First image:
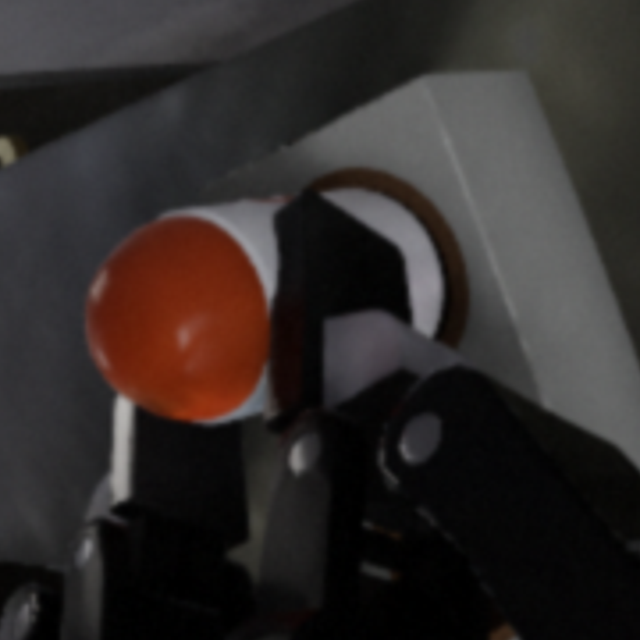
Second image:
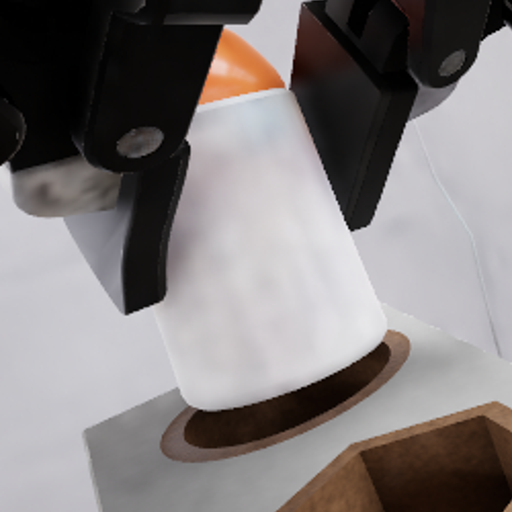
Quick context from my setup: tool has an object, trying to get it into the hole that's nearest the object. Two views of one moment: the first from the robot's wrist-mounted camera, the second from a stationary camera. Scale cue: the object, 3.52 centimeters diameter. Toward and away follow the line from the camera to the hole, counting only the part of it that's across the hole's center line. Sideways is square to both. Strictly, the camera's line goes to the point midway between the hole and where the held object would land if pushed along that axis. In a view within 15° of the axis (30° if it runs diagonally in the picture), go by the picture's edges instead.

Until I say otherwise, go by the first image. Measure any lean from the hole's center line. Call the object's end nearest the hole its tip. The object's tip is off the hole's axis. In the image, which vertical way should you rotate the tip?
Up
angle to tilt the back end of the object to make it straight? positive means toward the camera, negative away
-3°
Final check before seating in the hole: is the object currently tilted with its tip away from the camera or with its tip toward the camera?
It is tilted with its tip 3° away from the camera.
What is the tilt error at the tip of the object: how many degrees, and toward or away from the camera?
3° away from the camera
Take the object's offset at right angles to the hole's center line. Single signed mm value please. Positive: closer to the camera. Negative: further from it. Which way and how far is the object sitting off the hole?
1.8
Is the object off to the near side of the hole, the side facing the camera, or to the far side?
near
